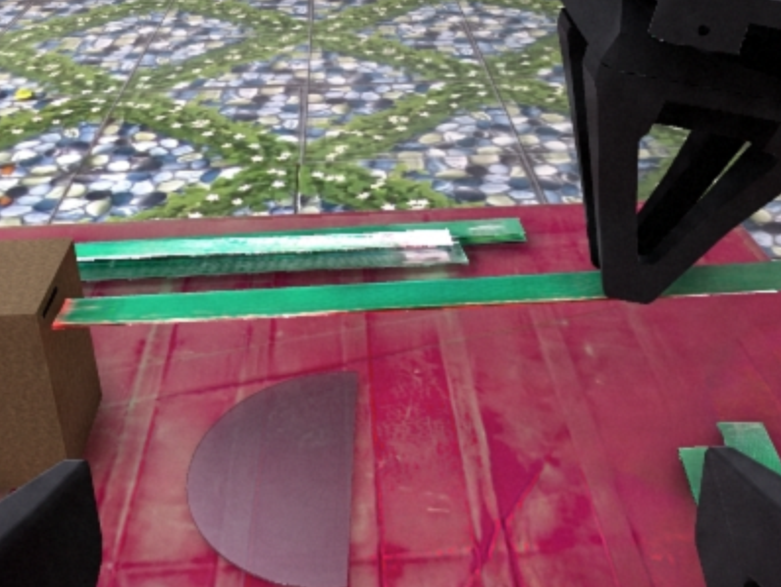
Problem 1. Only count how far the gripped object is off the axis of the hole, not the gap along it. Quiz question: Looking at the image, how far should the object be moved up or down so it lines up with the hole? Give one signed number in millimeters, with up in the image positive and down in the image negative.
+3.9 mm
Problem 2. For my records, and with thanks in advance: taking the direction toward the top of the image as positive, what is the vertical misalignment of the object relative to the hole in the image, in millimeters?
-3.9 mm
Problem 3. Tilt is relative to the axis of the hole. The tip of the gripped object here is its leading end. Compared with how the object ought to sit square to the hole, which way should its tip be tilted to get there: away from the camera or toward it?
Toward it
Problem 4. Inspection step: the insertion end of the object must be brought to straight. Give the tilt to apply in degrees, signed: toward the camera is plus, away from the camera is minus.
4°
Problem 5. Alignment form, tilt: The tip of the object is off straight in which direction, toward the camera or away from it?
The tip is off straight by 4° away from the camera.
